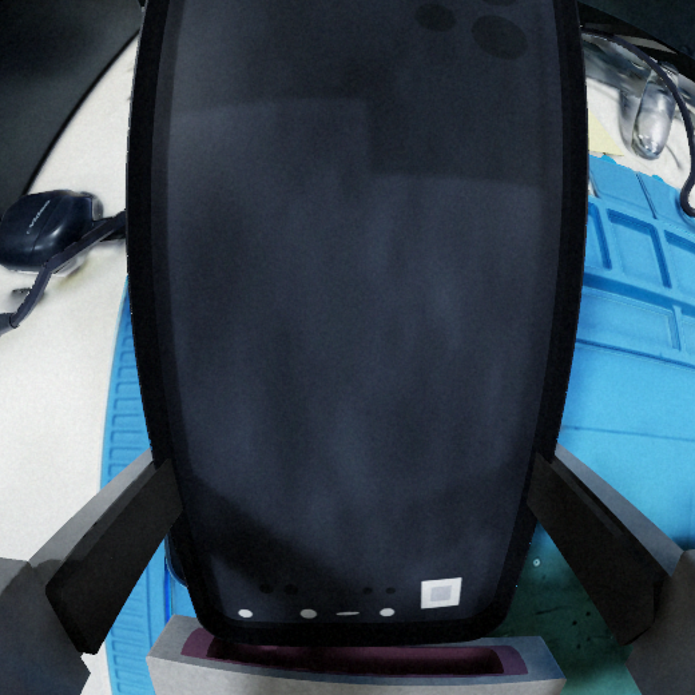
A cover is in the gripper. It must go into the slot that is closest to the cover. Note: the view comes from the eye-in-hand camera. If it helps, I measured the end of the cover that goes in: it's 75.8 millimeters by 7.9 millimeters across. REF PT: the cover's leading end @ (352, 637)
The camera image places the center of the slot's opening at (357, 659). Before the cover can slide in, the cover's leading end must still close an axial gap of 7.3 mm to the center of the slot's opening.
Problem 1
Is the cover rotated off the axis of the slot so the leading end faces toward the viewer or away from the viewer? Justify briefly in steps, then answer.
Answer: If it were straight, the cover would be seen about 51° from end-on
It's seen about 39° from end-on
Its back end leans 51 - 39 = 12° toward the viewer, so its leading end points away from the viewer
Answer: Away
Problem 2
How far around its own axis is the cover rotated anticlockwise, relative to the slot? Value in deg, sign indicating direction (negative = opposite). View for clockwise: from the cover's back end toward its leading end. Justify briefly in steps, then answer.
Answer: Across its leading end, its midline runs from (224, 633) to (478, 631)
Matched to the slot, that would run from (225, 630) to (479, 634)
So it's rolled about 2° anticlockwise
Answer: +2
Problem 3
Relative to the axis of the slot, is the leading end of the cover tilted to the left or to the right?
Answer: Right
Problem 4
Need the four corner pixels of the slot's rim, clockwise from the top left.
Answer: (216, 631), (494, 647), (505, 673), (204, 656)
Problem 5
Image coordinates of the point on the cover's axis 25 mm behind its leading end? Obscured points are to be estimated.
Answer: (353, 563)
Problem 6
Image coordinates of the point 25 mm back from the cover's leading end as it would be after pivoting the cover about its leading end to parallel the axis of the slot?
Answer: (360, 550)
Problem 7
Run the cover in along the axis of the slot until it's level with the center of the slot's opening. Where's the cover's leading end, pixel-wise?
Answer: (350, 658)
